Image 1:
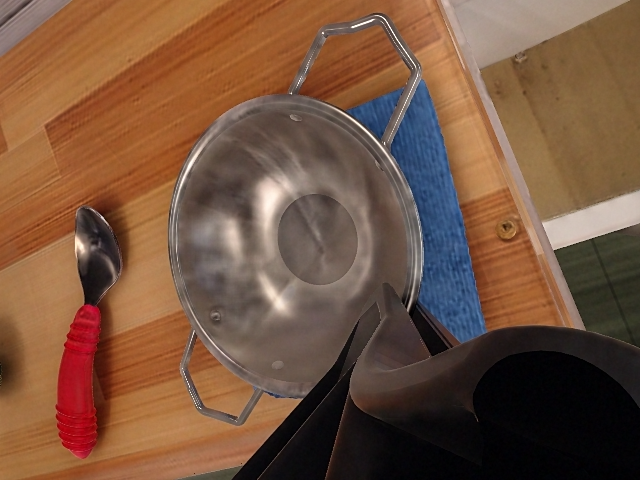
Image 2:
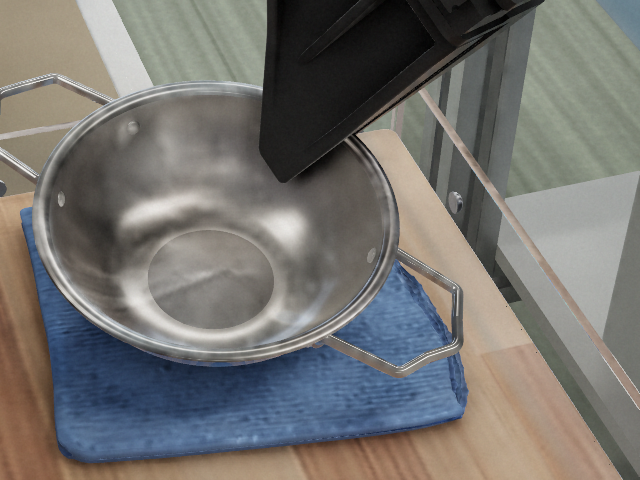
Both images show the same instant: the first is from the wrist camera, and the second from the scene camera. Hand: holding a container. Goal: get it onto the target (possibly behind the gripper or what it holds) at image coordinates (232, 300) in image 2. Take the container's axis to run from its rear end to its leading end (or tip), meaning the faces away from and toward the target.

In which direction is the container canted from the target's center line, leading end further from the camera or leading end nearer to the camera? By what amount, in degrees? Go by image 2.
further, 9°
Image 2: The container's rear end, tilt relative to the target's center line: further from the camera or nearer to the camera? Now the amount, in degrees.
nearer, 9°
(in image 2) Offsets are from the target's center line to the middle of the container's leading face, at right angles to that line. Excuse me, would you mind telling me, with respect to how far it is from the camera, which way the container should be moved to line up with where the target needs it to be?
Farther from the camera
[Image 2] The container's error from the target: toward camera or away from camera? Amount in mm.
Toward camera, 2.6 mm.
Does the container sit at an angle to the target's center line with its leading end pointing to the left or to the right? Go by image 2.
left
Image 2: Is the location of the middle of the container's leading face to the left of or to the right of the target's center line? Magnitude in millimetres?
left, 6.3 mm
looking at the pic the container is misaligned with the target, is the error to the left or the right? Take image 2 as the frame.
to the left
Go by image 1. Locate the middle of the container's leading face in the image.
[316, 239]
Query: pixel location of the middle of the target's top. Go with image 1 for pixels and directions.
[331, 253]
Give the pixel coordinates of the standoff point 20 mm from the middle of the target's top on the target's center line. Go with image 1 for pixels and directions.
[314, 258]
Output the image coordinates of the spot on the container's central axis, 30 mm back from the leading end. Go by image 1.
[270, 250]
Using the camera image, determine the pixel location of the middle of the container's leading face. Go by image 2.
[210, 279]
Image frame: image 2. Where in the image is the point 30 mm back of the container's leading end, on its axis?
[216, 209]
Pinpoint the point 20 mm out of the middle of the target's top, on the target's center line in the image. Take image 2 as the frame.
[234, 247]
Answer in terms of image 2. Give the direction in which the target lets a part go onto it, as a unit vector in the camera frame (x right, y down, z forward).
[-0.06, 0.75, 0.66]
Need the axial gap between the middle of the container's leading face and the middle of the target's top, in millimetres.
10.3 mm
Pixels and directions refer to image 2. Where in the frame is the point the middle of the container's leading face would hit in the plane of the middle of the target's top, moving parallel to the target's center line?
[210, 306]
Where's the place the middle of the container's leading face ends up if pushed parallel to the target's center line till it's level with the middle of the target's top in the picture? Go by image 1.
[324, 238]
